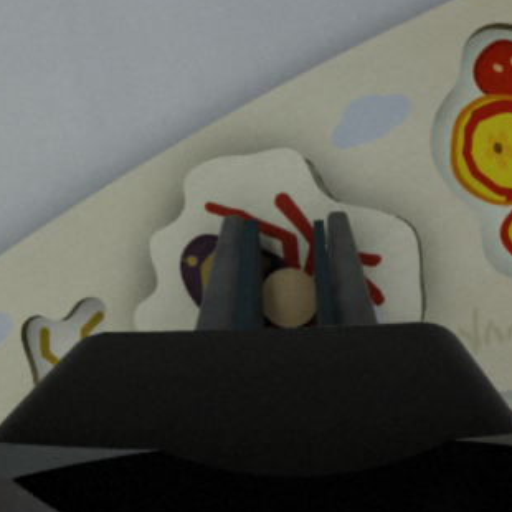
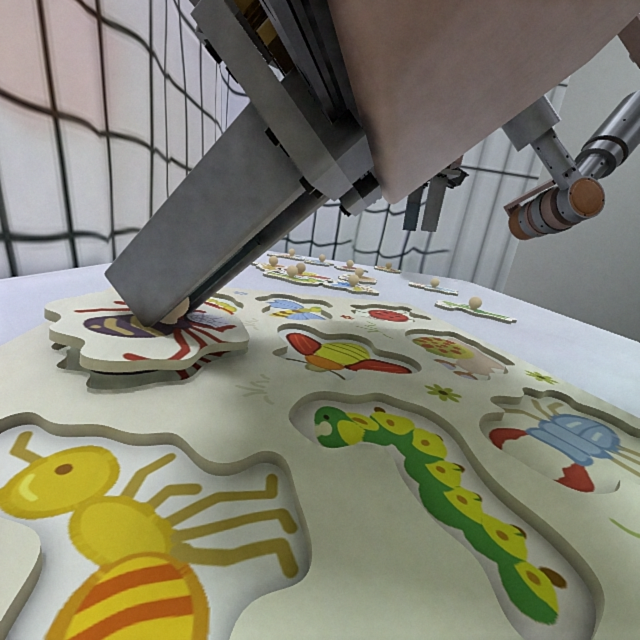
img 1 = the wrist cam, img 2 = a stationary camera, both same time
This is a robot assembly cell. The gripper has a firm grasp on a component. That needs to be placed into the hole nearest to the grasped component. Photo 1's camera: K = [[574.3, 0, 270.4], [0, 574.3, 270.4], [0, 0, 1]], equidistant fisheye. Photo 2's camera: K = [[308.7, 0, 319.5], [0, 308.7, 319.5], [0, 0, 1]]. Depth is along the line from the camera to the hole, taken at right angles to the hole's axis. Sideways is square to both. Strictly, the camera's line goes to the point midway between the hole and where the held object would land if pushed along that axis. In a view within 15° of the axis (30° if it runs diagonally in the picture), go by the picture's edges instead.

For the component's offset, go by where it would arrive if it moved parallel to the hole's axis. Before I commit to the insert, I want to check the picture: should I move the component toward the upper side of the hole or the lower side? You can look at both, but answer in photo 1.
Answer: Move it toward the upper side in the picture.
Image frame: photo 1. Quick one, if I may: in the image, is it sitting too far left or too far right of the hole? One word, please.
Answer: left
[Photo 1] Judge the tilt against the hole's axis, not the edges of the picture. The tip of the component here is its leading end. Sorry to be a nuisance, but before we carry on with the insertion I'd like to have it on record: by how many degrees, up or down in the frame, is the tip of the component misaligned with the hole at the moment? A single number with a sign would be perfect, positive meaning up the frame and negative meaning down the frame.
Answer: +8°
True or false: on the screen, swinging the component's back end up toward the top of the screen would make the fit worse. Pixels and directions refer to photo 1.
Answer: False
